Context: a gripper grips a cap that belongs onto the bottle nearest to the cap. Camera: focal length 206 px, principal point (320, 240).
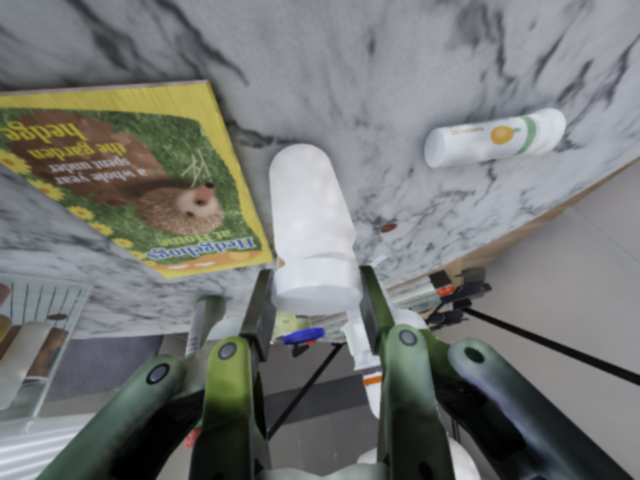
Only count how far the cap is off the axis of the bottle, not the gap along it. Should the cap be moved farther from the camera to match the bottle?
Yes

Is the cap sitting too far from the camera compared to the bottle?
No

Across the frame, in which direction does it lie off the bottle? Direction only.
left

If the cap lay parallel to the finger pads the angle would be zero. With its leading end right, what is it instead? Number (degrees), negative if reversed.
0
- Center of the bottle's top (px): (322, 271)
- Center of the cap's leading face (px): (317, 279)
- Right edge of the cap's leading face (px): (361, 275)
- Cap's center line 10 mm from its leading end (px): (318, 297)
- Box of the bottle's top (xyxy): [286, 252, 357, 286]
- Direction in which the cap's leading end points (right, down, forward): [-0.05, -0.82, 0.57]
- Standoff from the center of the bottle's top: 6.1 mm
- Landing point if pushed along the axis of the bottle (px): (315, 269)
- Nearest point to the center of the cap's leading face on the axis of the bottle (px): (324, 281)
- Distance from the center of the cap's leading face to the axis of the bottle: 5.8 mm
